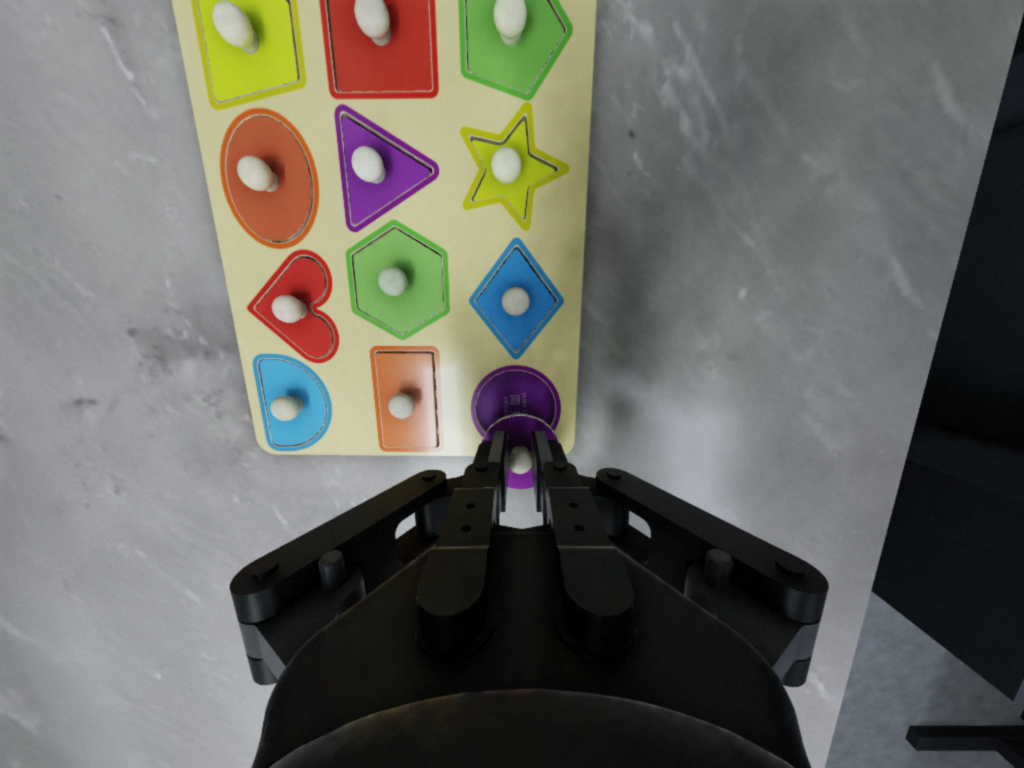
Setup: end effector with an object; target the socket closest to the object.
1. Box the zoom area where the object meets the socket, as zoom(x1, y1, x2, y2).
zoom(420, 340, 660, 580)
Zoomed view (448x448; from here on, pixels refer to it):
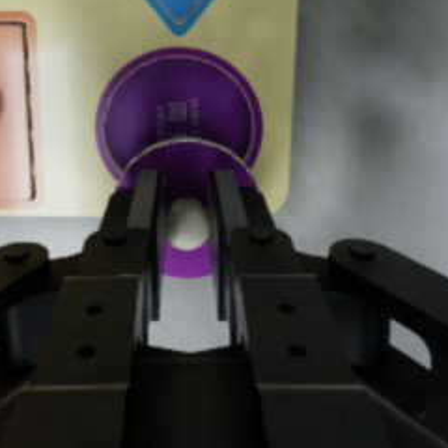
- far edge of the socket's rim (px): (178,199)
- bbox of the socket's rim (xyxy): [106, 58, 253, 199]
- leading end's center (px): (186,206)
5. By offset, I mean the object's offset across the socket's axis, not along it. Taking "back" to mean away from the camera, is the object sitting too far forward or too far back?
too far back
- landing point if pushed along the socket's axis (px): (186,197)
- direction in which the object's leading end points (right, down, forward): [0.03, -0.24, 0.97]
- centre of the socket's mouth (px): (178,130)
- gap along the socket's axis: 6.8 mm
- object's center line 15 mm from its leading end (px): (186,232)
